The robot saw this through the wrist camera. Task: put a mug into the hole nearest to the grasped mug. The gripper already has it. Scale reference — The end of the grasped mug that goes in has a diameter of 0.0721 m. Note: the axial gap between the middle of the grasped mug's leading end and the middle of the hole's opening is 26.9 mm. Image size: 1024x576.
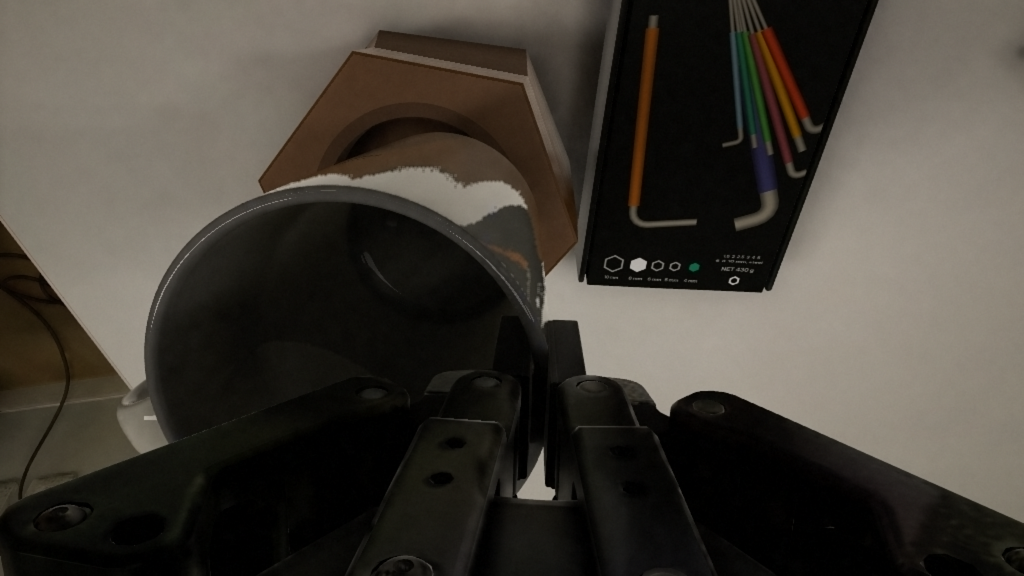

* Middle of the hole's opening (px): (417, 211)
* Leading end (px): (442, 230)
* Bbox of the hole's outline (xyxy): [326, 116, 510, 298]
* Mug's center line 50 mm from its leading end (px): (416, 273)
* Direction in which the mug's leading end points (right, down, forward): [0.07, -0.33, 0.94]
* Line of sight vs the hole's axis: 18 degrees
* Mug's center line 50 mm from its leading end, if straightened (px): (416, 274)
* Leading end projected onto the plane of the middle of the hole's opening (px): (453, 212)

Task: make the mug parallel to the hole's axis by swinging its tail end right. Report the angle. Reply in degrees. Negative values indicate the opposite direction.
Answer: 0

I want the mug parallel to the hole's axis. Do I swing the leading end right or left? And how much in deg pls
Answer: 0 degrees

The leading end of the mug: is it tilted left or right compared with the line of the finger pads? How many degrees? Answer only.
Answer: Right, 2 degrees

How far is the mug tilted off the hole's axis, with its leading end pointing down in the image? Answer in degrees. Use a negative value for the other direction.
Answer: 0
